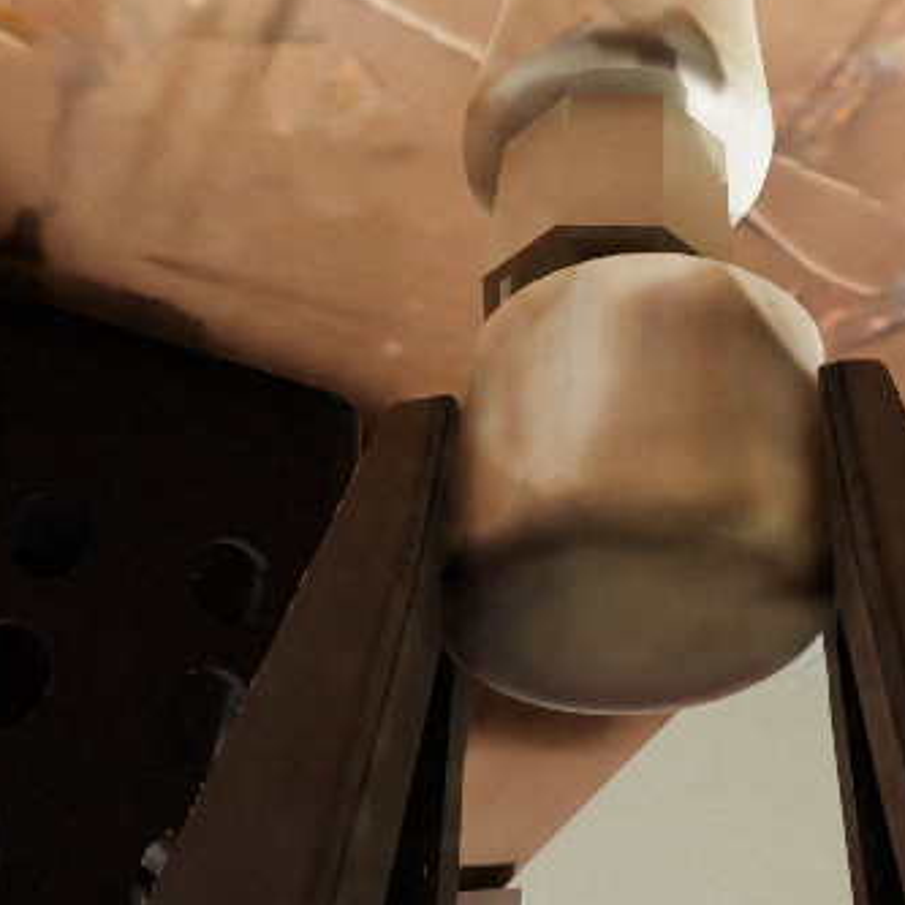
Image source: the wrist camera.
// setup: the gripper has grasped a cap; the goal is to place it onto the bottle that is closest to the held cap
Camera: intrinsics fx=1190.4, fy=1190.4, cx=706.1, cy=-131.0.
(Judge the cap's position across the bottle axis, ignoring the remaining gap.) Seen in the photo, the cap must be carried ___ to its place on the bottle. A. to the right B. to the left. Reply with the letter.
B
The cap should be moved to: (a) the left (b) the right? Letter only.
a
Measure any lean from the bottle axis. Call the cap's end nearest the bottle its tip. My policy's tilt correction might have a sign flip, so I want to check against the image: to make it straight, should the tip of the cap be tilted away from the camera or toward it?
The tip should be tilted away from the camera.
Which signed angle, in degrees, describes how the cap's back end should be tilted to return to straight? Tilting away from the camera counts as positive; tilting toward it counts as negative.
-4°
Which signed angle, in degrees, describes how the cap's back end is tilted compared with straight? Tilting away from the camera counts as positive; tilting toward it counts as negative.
+4°
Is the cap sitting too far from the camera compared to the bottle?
No
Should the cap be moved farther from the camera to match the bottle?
Yes
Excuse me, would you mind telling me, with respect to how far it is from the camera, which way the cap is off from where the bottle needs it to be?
Too near the camera
